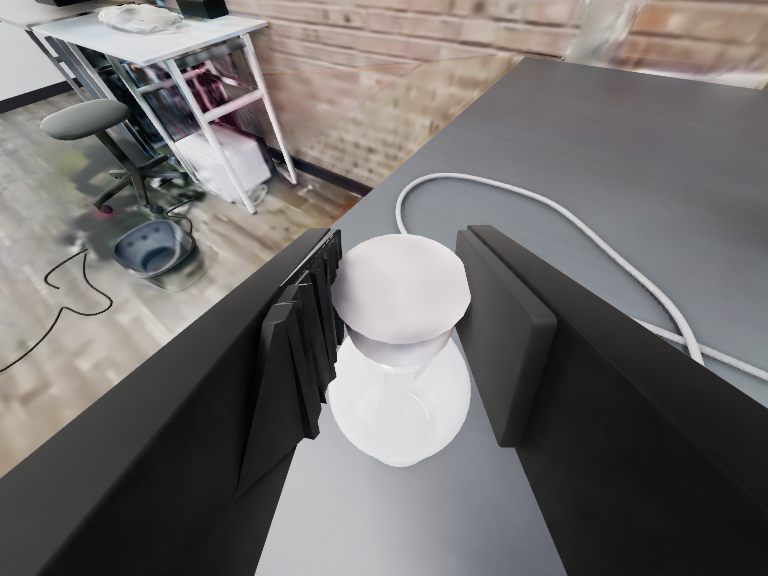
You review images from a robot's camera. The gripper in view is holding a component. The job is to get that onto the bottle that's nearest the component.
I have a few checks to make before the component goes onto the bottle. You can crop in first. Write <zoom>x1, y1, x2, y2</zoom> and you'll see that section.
<zoom>300, 230, 500, 430</zoom>
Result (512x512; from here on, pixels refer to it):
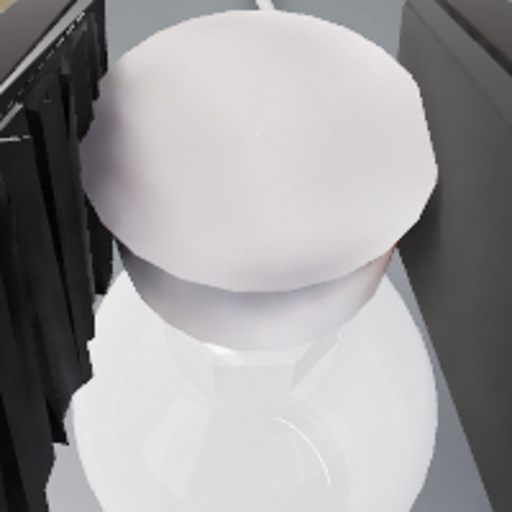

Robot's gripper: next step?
Swing the component's tail end 4 degrees towards the camera, pivoting on its lower end. Then guide it straight on.

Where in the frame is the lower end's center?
(253, 219)

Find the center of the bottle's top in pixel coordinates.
(250, 273)

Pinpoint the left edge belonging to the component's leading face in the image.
(118, 219)

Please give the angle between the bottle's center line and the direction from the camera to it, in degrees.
24 degrees

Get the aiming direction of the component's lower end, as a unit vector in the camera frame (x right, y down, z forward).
[0.03, 0.62, 0.79]

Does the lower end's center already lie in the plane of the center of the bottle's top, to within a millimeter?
No

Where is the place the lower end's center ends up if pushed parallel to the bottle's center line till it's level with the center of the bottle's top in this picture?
(254, 275)

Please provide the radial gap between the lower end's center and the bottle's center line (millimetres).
0.6 mm
